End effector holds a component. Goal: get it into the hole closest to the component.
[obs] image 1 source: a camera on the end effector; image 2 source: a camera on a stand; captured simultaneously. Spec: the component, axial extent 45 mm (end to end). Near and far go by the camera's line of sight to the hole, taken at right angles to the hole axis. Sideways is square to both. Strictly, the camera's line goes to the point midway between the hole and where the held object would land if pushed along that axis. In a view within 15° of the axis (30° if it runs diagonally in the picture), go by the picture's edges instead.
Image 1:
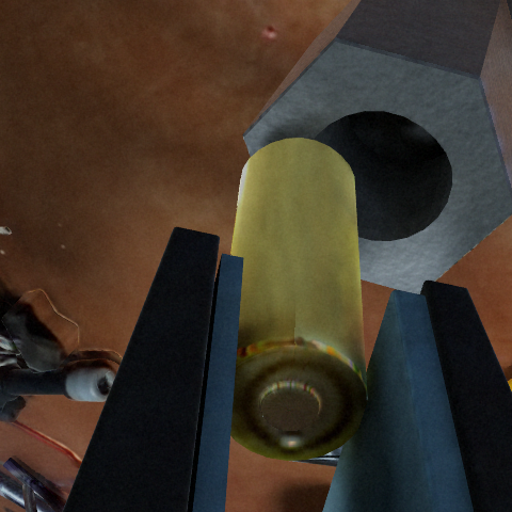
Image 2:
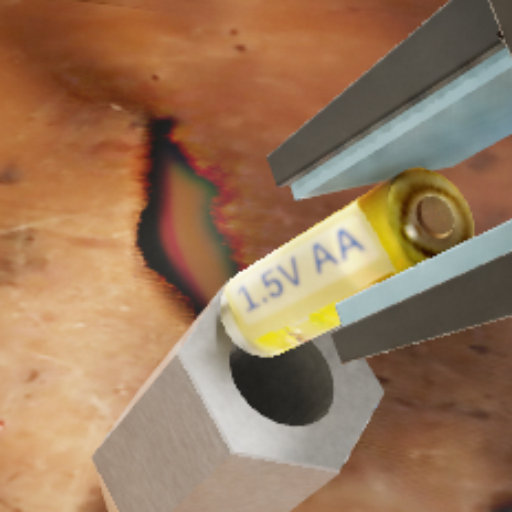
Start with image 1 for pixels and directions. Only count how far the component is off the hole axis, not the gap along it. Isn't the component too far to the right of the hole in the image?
No

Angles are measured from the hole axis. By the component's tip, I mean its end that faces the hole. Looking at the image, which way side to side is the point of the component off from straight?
Left

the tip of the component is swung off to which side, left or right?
left
